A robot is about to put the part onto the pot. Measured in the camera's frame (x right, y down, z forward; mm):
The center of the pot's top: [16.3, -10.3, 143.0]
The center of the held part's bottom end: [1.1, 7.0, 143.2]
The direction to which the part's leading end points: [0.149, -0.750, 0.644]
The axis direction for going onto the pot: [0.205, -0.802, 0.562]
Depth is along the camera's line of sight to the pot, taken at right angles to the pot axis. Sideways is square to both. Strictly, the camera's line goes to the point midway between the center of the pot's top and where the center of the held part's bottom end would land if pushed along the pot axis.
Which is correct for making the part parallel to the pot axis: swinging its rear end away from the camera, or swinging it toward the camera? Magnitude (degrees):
away, 5.8°
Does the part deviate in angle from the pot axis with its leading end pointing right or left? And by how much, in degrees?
left, 2.7°
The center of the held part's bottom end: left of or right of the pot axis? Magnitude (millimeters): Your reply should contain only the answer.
left, 11 mm
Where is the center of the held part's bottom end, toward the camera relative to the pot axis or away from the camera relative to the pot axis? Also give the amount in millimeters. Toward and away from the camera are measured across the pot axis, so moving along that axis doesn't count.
away, 11 mm
